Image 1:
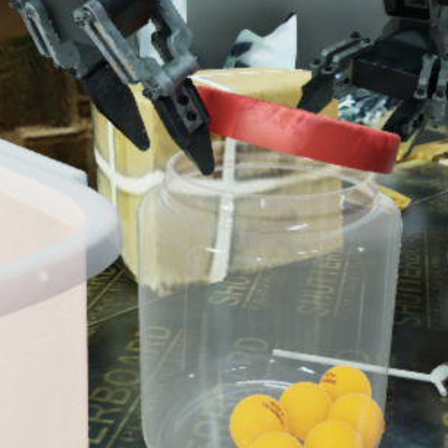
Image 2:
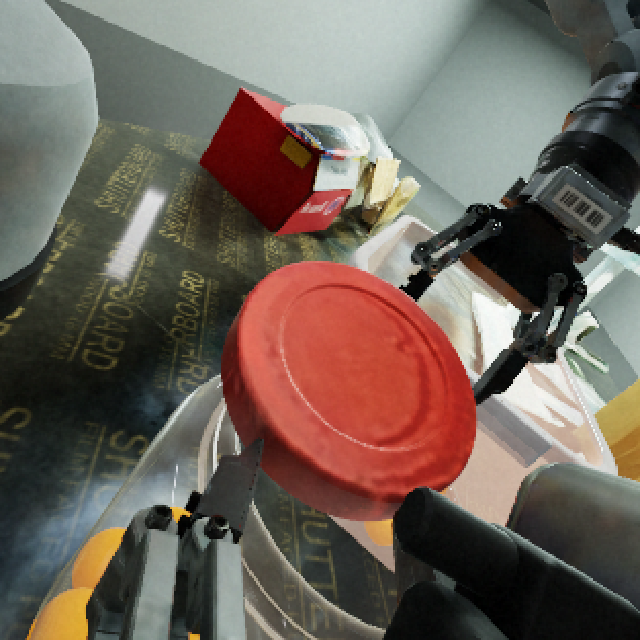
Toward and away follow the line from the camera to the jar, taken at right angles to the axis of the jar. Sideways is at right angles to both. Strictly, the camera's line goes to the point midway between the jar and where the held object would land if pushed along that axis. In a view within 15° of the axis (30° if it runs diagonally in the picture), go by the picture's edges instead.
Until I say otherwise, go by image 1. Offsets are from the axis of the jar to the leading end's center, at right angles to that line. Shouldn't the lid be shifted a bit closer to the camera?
No
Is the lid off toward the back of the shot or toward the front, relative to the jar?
Toward the front
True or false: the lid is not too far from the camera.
True
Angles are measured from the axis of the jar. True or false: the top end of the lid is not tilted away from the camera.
False
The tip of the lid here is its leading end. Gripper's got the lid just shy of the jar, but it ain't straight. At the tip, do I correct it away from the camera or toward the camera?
Away
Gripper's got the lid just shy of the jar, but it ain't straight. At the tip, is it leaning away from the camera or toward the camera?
Toward
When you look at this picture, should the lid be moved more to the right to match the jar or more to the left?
left
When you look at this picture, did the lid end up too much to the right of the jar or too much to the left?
right
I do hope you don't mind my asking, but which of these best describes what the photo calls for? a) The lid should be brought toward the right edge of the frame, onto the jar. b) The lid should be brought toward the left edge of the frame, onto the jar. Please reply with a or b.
b
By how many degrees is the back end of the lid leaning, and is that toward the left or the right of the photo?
11.7°, toward the right.
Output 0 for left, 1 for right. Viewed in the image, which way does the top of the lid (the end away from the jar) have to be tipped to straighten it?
0
